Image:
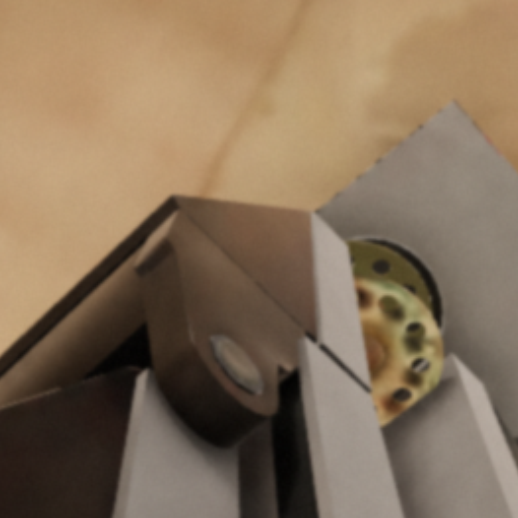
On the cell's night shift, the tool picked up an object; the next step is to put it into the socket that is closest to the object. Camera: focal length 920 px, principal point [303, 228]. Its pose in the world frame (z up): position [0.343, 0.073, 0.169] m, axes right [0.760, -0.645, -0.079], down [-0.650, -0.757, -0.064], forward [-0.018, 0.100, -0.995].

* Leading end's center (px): [354, 313]
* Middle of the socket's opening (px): [370, 311]
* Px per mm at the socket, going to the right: 6.7
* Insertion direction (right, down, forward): [0.08, 0.06, 0.99]
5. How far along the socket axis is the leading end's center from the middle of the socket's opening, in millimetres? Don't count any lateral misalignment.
Can't tell exactly when looking along the axis: about 11 to 26 mm. A side view would help.
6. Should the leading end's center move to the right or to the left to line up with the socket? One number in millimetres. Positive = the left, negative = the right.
-2
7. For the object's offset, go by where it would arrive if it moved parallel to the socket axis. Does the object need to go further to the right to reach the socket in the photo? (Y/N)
Y
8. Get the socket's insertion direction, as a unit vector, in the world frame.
[0.00, 0.00, -1.00]
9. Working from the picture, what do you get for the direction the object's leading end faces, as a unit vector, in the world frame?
[0.26, 0.34, -0.91]
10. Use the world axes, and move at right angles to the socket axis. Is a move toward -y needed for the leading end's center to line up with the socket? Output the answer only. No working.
Yes
